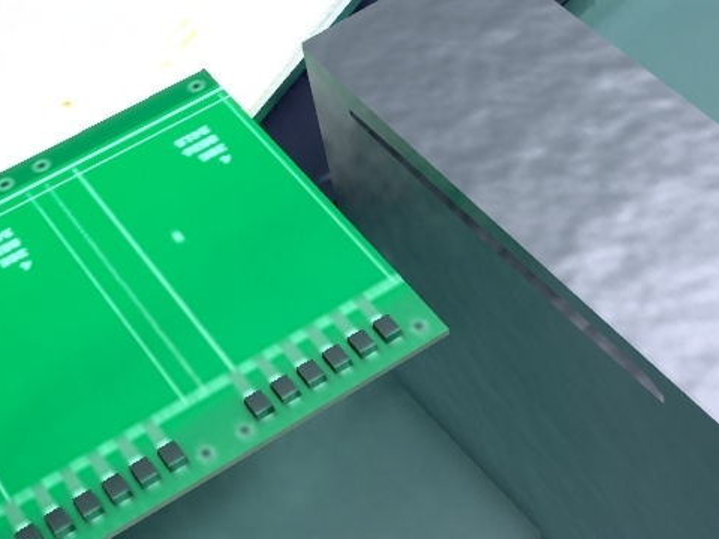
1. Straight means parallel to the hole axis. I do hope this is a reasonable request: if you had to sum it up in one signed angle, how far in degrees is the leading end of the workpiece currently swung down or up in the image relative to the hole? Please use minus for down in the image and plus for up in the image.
-2°
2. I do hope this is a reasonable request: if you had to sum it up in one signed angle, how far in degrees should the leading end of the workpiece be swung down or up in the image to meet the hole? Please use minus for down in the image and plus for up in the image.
+2°
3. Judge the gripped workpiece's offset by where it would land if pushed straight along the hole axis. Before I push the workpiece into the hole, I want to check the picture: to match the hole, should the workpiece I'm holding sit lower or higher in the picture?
lower
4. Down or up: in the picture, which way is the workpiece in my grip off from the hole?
up
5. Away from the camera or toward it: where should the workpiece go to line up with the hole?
Toward it
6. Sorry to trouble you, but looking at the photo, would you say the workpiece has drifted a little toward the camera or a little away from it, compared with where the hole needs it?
away
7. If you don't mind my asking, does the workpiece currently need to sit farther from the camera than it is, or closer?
closer
